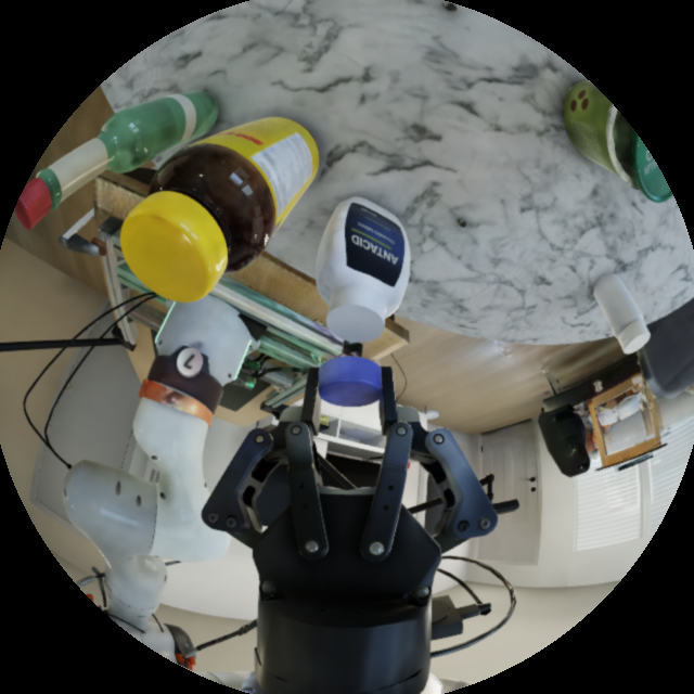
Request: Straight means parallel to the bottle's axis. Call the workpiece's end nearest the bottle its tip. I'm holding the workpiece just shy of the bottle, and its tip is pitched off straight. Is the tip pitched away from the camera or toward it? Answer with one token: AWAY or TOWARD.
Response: AWAY
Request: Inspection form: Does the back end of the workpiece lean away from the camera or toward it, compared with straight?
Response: The back end leans 2.0° toward the camera.
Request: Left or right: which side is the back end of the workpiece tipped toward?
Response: Right
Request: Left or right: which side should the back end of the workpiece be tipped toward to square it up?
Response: Left
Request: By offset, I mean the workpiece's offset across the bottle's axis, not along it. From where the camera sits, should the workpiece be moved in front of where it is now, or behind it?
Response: in front
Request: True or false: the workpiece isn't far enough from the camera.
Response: False
